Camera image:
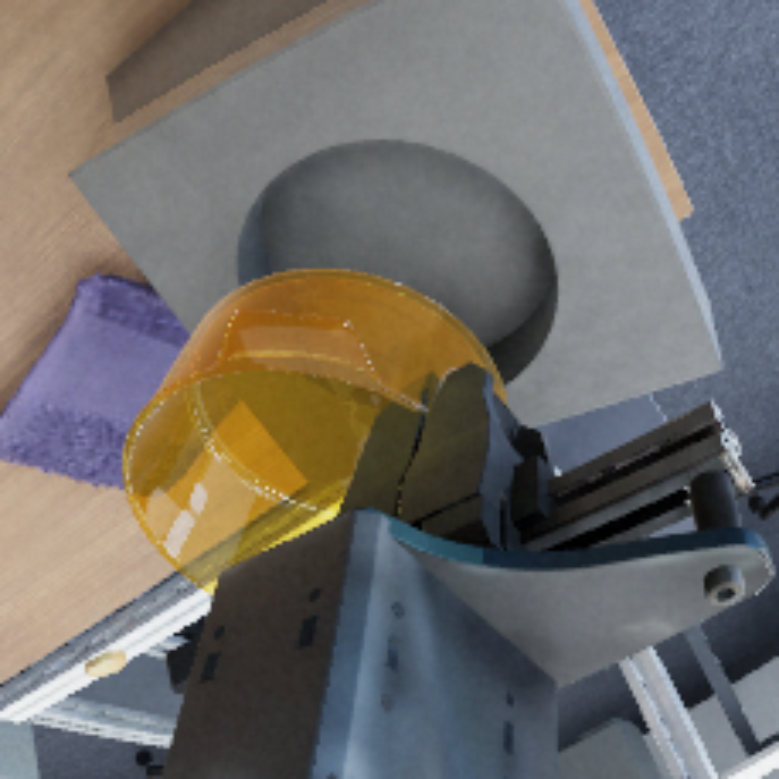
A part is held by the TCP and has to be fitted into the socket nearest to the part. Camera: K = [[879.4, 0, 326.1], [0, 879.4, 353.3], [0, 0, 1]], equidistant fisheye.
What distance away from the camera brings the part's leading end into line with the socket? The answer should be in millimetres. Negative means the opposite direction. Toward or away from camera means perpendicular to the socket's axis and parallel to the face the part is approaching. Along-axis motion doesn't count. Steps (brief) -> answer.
Leading end at [343, 405], socket at [393, 289]
Gap along the axis ≈ 26.8 mm
Pushed straight in, it lands at [363, 338]
Its miss has a component of 56.0 px further from the camera
Scale that way ≈ 3.05 px/mm
Offset = 56.0 / 3.05 = 18.4 mm
Answer: -18.4
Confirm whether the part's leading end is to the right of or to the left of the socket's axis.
left
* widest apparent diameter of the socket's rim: 325 px
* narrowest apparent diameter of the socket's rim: 265 px
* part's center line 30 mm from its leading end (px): [316, 492]
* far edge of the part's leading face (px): [314, 508]
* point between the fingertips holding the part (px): [461, 403]
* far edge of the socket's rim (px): [359, 403]
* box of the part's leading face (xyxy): [190, 266, 506, 517]
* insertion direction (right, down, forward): [0.21, -0.62, 0.76]
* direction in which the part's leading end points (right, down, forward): [0.21, -0.59, 0.78]
